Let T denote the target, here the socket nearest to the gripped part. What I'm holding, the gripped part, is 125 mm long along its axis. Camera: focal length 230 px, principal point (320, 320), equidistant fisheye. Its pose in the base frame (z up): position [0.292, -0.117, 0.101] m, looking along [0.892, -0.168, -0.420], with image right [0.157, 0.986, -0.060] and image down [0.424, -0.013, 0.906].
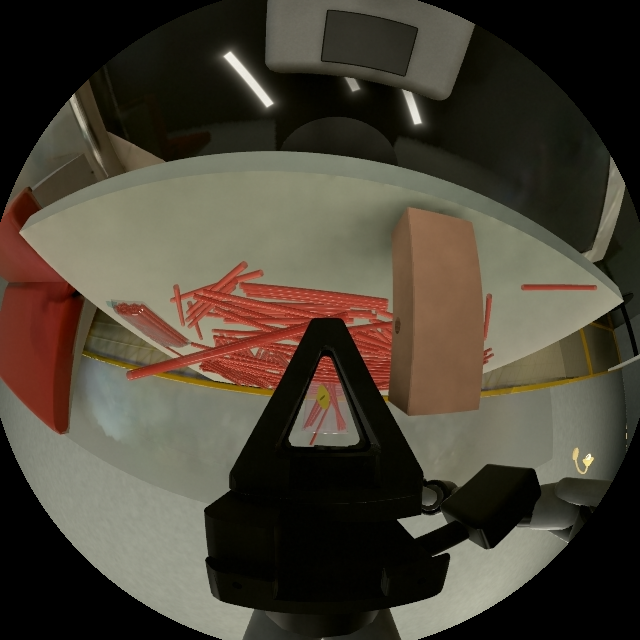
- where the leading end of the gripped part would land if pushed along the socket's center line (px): (396, 319)
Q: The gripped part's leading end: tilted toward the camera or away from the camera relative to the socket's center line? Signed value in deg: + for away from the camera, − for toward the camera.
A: 9
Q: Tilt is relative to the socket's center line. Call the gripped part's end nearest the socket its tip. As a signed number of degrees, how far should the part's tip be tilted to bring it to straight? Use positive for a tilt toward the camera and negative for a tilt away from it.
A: +9°
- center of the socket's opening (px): (397, 325)
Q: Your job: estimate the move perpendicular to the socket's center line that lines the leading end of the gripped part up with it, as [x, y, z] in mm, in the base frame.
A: [-0.4, 0.1, 3.2]
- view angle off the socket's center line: 71°
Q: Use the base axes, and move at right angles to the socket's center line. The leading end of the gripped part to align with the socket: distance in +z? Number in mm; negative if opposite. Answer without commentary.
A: 3.2
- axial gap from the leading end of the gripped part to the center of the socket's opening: 25.5 mm
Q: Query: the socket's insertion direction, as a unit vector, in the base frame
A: [0.18, 0.98, 0.00]
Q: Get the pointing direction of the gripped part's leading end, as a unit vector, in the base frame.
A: [0.16, 0.92, -0.35]
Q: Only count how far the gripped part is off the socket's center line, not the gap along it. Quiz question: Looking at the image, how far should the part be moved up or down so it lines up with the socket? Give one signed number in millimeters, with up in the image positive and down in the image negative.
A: -2.7 mm
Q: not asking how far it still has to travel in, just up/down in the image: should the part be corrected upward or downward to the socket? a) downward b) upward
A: a
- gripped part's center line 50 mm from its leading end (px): (246, 344)
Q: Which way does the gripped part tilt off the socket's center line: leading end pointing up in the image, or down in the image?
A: up
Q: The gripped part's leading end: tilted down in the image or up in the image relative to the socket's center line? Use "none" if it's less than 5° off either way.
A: up
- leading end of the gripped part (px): (347, 316)
